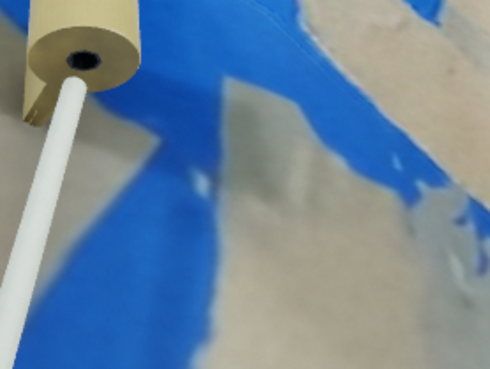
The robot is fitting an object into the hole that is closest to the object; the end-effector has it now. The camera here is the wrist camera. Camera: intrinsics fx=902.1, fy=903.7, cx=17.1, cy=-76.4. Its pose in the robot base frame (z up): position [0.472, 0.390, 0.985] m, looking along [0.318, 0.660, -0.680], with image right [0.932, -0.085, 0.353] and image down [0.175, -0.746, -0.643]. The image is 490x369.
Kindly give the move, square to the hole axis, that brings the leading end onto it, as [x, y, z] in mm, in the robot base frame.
[1.9, -0.3, 0.8]
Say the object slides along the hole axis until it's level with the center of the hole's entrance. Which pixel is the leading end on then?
(76, 60)
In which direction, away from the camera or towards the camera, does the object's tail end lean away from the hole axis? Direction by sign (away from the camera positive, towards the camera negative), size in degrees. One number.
-5.0
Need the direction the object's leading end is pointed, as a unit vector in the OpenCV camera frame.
[0.26, -0.63, 0.73]
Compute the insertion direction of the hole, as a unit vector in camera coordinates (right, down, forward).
[0.05, -0.71, 0.70]
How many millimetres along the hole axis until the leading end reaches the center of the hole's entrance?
7.2 mm
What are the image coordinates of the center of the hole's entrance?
(83, 60)
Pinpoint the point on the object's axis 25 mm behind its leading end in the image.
(54, 158)
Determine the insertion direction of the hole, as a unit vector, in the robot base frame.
[0.15, 0.99, 0.00]
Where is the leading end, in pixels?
(75, 82)
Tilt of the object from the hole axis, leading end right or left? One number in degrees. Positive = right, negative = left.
12.1
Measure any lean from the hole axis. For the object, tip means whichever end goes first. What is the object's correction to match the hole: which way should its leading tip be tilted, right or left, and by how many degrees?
Left, 12.1 degrees
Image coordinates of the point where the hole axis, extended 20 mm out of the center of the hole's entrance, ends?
(83, 123)
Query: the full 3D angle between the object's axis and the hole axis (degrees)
13.1 degrees
